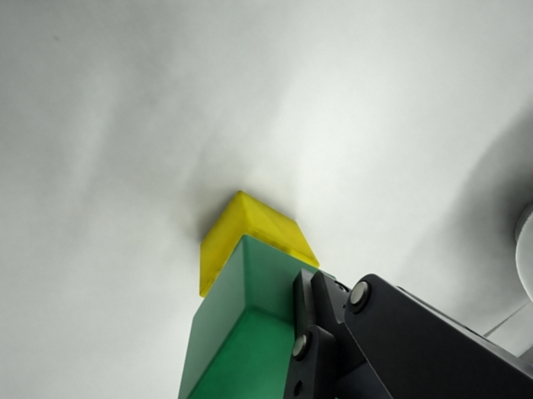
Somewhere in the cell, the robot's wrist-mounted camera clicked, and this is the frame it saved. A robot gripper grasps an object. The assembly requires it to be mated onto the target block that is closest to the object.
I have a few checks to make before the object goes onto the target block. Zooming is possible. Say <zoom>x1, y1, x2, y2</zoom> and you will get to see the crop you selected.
<zoom>120, 99, 420, 399</zoom>
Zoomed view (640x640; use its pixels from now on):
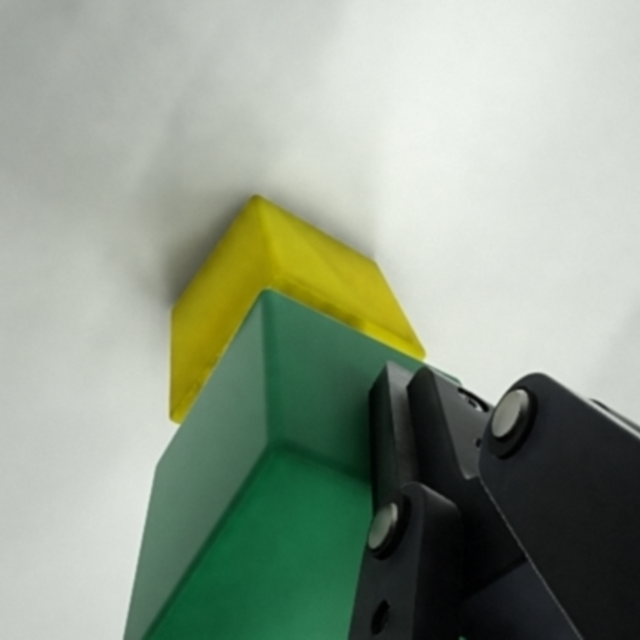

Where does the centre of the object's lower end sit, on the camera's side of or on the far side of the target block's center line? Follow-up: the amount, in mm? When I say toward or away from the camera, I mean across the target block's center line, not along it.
Camera's side, 10 mm

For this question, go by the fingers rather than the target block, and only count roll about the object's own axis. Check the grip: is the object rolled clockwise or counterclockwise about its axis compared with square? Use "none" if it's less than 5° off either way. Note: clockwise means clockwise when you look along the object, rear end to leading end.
none

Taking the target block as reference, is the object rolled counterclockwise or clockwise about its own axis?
Counterclockwise

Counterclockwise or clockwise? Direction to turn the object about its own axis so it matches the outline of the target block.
Clockwise

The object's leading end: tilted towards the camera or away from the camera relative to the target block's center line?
Away

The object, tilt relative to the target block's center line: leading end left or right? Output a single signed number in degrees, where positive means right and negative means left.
+4

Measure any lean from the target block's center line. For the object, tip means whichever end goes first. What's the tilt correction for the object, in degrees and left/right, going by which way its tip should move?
4° left
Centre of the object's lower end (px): (308, 421)
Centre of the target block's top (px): (301, 389)
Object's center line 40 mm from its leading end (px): (330, 576)
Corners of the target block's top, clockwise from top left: (276, 275), (431, 356), (321, 482), (165, 423)
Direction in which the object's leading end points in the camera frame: [-0.10, -0.32, 0.94]
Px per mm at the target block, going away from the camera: 3.0
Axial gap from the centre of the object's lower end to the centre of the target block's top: 21 mm
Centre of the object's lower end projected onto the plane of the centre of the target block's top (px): (292, 360)
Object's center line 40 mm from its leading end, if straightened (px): (351, 594)
